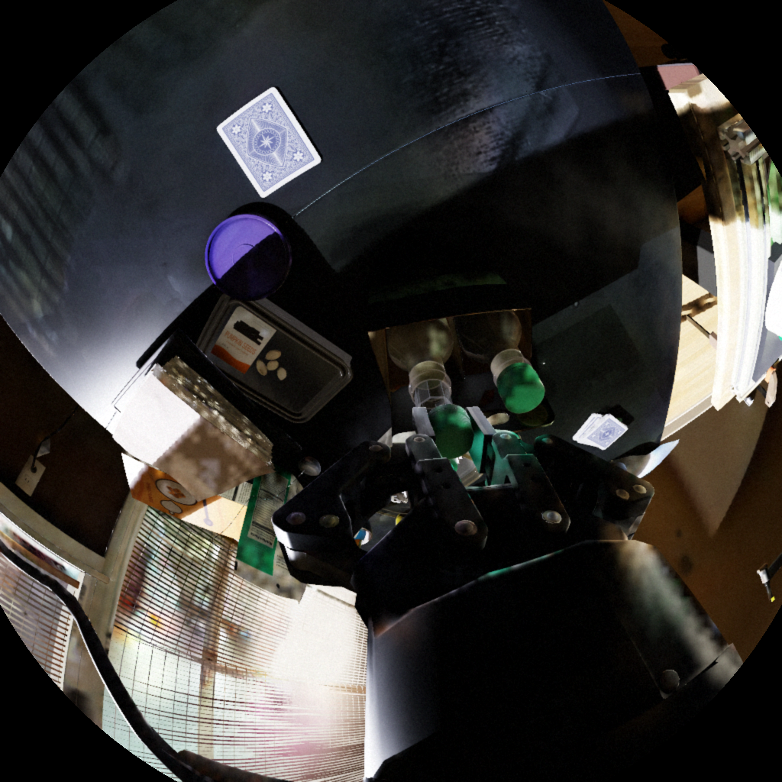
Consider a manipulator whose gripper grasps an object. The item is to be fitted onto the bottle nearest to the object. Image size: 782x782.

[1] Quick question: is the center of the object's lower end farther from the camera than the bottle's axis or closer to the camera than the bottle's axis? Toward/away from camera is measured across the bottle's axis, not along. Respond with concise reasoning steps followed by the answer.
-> Leading end at (446, 421), bottle at (434, 409)
Gap along the axis ≈ 4.7 mm
Pushed straight on, it lands at (444, 415)
Its miss has a component of 8.2 px farther from the camera
Scale that way ≈ 1.23 px/mm
Offset = 8.2 / 1.23 = 6.7 mm
=> Farther
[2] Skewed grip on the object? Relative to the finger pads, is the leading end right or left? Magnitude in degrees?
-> 0°
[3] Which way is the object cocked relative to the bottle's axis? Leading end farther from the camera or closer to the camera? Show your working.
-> Leading end at (446, 421)
10 mm back along its center line: (449, 433)
If it were straight, that would be at (449, 435)
The difference has a component of 1.4 px closer to the camera
At about 1.19 px/mm, that's 1.4 / 1.19 = 1.2 mm
Its tail end leans asin(1.2 / 10) = 7° that way, so its leading end points farther from the camera
=> Farther
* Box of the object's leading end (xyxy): [423, 403, 468, 438]
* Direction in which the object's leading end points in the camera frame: [-0.01, -0.56, 0.83]
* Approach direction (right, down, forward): [-0.04, -0.65, 0.75]
